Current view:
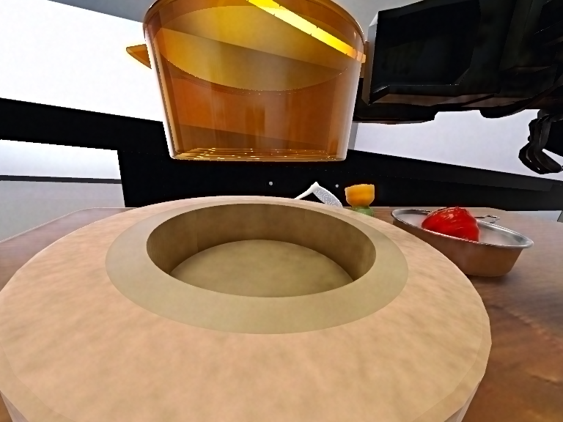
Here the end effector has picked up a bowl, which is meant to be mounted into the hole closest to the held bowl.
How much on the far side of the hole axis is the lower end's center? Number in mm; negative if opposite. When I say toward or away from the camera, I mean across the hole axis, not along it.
23
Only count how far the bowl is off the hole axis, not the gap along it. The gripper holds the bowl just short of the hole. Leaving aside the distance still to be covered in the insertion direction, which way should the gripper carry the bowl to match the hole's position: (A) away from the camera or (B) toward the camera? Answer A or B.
B
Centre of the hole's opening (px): [267, 227]
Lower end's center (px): [261, 158]
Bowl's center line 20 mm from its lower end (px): [261, 113]
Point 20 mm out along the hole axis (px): [270, 179]
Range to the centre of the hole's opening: 8.2 cm
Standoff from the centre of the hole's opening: 27 mm
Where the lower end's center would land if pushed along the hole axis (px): [259, 211]
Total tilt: 4 degrees
